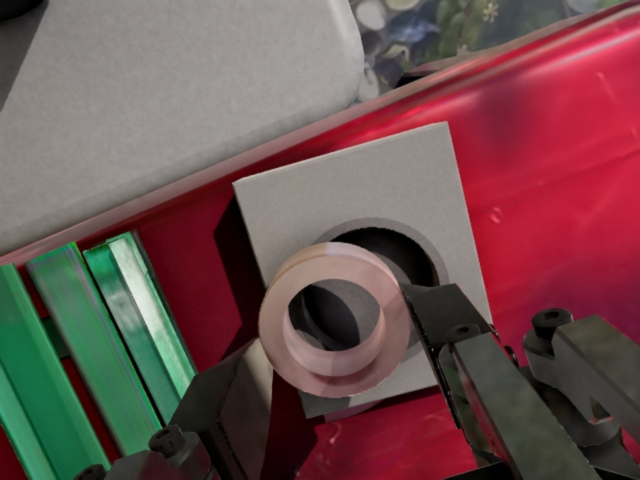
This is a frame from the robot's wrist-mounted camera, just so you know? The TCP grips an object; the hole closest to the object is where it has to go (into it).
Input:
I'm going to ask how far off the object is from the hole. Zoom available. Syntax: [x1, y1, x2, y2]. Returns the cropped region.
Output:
[180, 150, 510, 480]
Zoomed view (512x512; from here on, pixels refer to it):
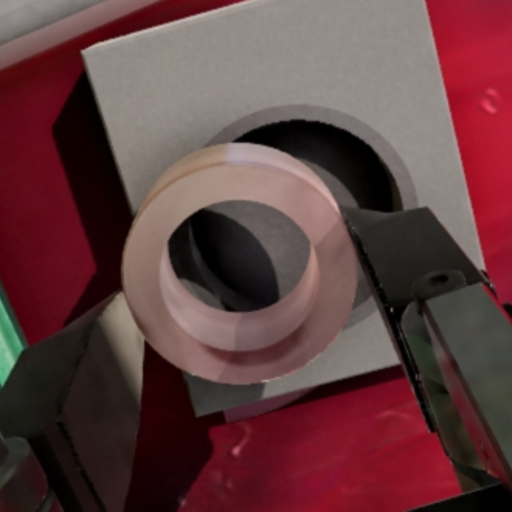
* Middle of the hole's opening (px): (296, 226)
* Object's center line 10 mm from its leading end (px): (238, 263)
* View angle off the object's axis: 19°
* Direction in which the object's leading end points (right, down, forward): [0.03, -0.20, 0.98]
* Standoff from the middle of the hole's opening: 9.5 mm
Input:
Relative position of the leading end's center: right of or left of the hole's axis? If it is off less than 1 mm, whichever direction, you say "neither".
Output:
Left
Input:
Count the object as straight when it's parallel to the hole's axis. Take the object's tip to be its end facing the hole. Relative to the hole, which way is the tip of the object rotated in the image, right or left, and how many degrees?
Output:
Right, 2 degrees
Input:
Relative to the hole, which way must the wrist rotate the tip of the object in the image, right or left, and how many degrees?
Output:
Left, 2 degrees
